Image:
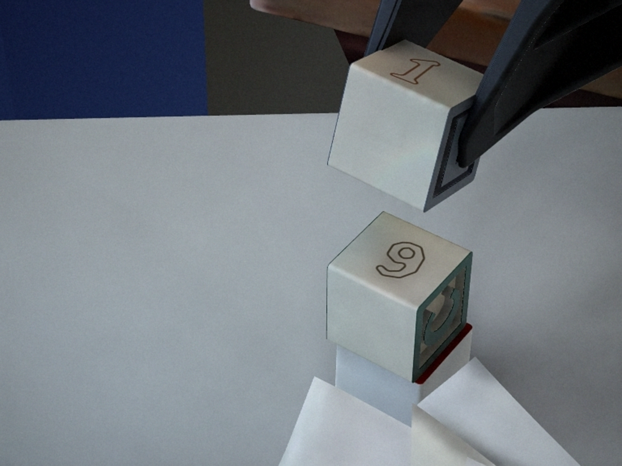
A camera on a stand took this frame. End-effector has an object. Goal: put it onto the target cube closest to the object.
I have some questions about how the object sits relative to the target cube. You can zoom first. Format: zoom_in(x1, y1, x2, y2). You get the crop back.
zoom_in(180, 0, 550, 370)
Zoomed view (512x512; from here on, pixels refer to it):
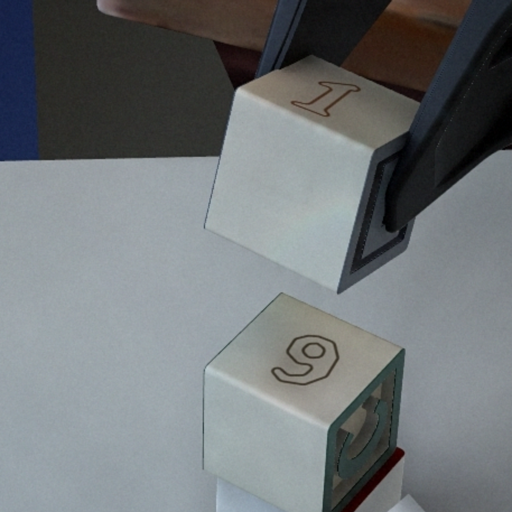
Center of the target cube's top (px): (305, 356)
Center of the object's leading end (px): (306, 240)
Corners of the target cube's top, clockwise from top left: (202, 367), (282, 289), (407, 346), (329, 428)
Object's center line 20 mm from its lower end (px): (331, 150)
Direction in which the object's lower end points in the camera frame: [-0.21, 0.85, 0.48]
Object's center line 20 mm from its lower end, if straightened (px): (311, 159)
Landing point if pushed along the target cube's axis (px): (299, 353)
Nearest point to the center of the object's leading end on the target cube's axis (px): (312, 244)
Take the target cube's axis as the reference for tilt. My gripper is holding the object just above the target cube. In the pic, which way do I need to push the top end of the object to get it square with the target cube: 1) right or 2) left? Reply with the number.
2
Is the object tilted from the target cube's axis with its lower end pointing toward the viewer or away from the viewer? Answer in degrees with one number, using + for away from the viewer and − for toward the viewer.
-13
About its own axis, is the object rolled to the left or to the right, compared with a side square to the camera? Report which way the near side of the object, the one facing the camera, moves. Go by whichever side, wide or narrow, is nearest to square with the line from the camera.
Left
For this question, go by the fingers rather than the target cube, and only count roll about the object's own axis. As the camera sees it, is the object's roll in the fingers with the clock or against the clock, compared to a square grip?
against the clock
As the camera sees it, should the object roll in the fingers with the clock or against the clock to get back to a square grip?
with the clock
